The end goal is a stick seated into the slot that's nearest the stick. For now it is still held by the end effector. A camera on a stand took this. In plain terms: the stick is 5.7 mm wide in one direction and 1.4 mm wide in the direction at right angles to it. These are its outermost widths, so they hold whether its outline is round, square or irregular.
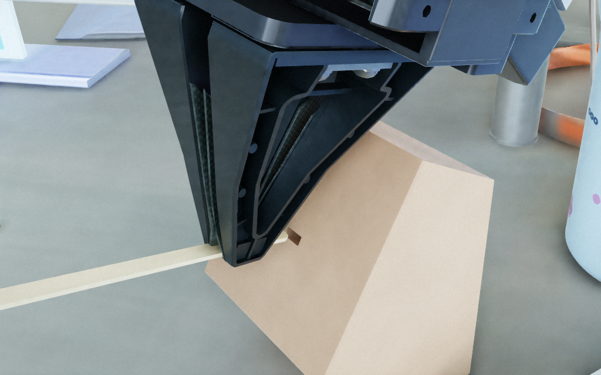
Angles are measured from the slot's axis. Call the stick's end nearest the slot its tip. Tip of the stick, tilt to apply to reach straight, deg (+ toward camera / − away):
5°
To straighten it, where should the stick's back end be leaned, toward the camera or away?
It should be leaned away from the camera.
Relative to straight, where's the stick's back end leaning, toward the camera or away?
It's leaning toward the camera.
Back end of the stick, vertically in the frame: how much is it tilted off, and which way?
14°, down
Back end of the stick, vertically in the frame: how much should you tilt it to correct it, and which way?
14°, up
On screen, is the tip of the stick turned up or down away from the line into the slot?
up
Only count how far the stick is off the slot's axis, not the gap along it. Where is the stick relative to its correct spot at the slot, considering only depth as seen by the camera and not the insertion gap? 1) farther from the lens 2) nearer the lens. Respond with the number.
2
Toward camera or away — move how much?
2 mm away from the camera.
